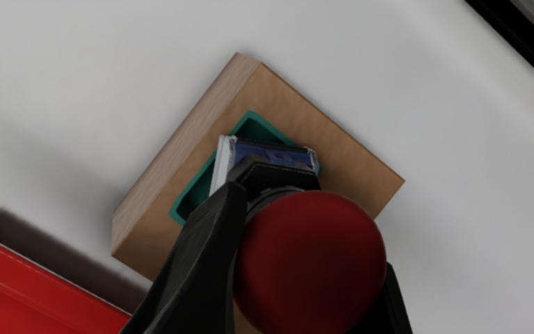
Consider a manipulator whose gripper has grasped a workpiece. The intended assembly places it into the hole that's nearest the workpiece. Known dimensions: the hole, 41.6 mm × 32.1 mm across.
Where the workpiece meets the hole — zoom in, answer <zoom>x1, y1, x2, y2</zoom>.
<zoom>130, 40, 410, 320</zoom>
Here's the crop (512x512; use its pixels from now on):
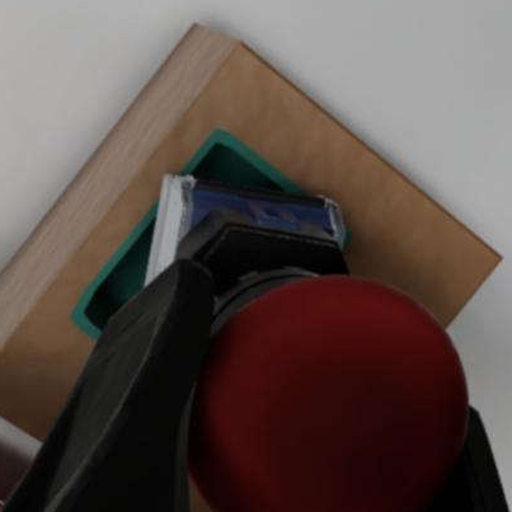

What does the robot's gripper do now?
Turn the workpiece 28° clockwise, as seen from its rear end. Move the workpiece 1.2 mm left and 1.4 mm down in the image. Then slide it straight in.

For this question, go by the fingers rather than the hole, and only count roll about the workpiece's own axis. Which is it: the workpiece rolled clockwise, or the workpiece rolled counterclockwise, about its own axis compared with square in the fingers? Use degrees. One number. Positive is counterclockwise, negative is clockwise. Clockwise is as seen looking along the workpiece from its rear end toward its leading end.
22
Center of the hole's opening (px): (213, 275)
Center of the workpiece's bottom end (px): (222, 270)
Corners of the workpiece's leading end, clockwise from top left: (164, 172), (311, 195), (277, 362), (133, 346)
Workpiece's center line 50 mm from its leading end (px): (290, 365)
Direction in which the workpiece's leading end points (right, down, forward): [-0.22, -0.24, 0.95]
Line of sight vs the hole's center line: 20°
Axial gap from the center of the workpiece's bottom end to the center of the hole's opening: 2.5 mm
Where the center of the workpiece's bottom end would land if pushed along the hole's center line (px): (219, 267)
